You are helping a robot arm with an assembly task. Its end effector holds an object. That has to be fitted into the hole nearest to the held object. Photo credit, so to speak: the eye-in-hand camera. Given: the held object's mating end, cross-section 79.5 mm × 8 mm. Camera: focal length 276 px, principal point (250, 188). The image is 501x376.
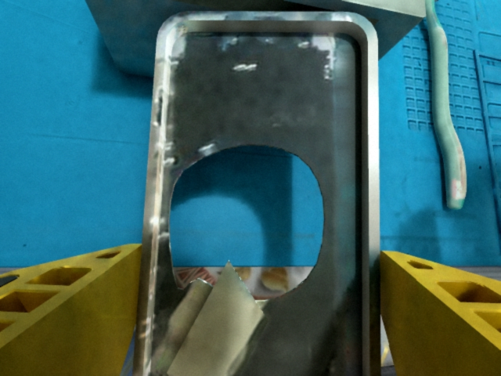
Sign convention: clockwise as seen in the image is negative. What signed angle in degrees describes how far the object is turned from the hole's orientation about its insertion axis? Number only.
13.5
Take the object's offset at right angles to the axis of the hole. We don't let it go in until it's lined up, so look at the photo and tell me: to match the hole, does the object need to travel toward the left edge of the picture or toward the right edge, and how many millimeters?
Toward the right edge, 3.7 mm
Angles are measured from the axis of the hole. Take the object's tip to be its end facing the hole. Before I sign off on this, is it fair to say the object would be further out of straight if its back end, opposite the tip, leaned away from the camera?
Yes
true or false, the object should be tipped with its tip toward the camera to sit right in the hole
false
